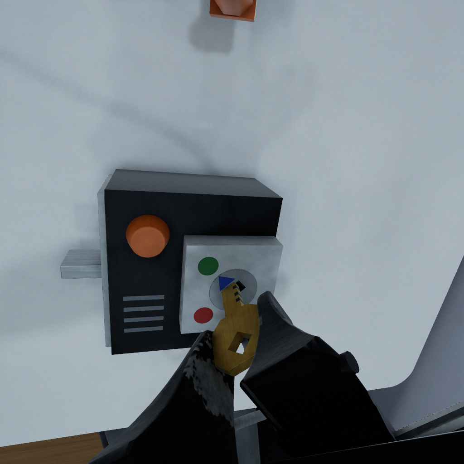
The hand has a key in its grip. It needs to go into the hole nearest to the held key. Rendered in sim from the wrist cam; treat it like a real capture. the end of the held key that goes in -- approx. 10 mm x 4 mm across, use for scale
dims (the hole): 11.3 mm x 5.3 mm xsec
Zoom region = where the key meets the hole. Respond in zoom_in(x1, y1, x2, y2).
zoom_in(170, 220, 280, 330)
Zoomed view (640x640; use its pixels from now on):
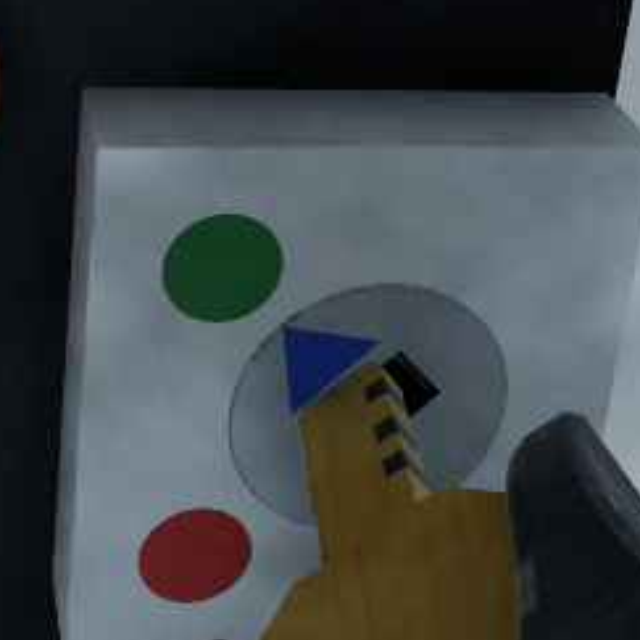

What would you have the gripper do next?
Swing the key's tail end 6 degrees right, pivoting on its leading end. Roll it 3 degrees counterclockwise, as seen from its tail end. Move the key 1 mm right and 9 mm to the far side. Then slide it straight in.

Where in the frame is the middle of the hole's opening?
(371, 412)

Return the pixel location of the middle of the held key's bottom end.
(344, 387)

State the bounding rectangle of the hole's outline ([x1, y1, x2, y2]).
[309, 358, 432, 465]

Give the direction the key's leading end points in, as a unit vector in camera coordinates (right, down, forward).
[-0.15, -0.42, 0.90]

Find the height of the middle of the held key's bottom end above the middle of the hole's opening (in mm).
6

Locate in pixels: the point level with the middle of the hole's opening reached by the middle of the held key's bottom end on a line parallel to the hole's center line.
(329, 353)
